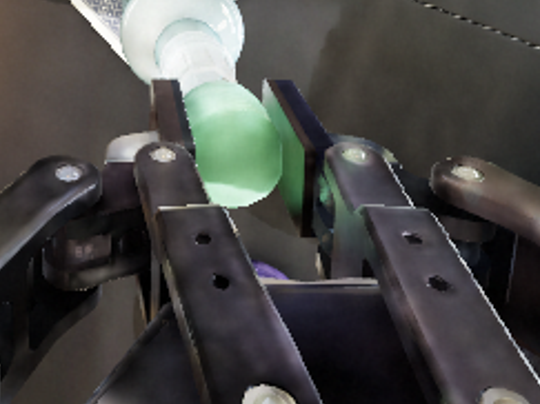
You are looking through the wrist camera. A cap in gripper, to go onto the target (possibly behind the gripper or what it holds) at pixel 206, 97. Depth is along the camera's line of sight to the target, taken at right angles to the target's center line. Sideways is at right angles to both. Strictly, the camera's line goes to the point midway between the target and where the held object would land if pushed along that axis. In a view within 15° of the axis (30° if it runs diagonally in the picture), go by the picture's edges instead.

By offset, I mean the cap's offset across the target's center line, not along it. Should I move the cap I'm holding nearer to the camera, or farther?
I should move it nearer.
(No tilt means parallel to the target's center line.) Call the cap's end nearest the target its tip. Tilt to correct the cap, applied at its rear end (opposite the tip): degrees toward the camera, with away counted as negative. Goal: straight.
-3°
